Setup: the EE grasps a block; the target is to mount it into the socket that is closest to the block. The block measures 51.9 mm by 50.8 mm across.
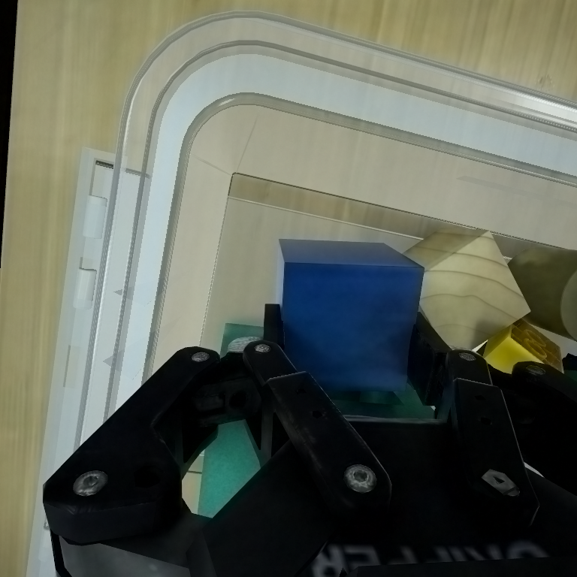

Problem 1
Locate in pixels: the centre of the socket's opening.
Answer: (328, 374)
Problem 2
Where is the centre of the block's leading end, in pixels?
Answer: (331, 361)
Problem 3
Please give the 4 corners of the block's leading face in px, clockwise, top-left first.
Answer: (274, 338), (372, 340), (405, 392), (277, 390)
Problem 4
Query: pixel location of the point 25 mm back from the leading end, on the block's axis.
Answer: (336, 310)
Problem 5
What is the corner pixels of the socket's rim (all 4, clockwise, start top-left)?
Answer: (268, 350), (366, 360), (405, 405), (276, 394)
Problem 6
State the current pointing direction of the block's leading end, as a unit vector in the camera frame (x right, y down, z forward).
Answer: [-0.05, 0.96, 0.29]
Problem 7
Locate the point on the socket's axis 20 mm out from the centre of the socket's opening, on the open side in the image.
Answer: (335, 333)
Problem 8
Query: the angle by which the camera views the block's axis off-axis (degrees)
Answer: 63 degrees
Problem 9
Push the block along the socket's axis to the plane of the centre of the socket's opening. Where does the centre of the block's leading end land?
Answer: (329, 375)
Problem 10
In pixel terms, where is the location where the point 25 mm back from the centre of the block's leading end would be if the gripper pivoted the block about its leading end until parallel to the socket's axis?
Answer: (340, 309)
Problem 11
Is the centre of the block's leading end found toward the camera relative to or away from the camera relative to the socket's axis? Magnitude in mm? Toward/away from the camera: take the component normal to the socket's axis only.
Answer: 0 mm
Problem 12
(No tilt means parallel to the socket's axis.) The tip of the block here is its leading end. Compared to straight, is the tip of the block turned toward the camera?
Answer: No
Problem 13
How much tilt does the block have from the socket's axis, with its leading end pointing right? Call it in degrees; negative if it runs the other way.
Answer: +4
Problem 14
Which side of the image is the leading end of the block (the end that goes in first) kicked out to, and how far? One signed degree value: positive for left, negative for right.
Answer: -4°
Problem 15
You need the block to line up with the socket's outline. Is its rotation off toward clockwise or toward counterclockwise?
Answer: It's off toward clockwise.
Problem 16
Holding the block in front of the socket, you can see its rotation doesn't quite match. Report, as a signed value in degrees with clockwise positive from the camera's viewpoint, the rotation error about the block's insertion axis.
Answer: +2 degrees
